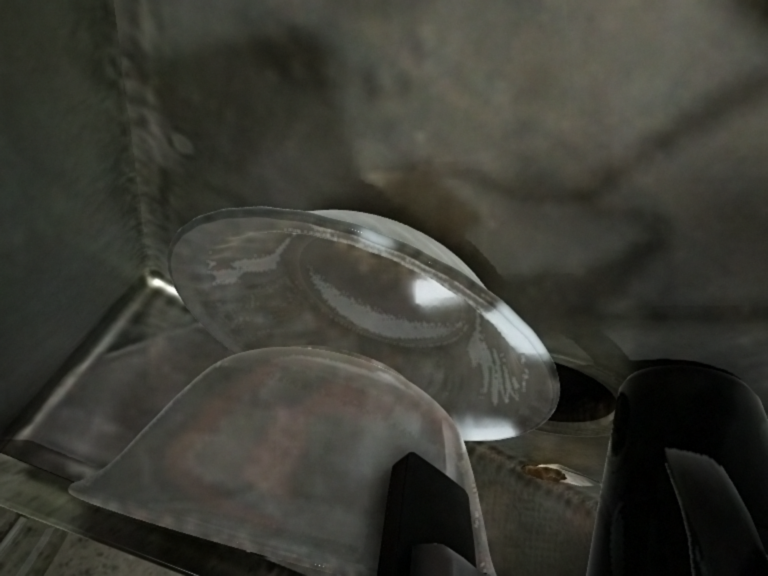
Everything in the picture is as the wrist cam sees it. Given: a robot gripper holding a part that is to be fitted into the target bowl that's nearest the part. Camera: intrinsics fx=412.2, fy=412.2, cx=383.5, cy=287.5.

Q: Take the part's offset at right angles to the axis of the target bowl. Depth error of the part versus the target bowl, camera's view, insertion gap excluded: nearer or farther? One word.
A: nearer
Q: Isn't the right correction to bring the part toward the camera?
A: No
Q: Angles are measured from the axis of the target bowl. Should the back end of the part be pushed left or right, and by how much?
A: Left, 7°
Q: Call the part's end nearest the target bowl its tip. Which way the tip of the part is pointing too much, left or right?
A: It points too much to the left.
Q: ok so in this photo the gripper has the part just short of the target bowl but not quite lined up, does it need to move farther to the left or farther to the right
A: farther to the left
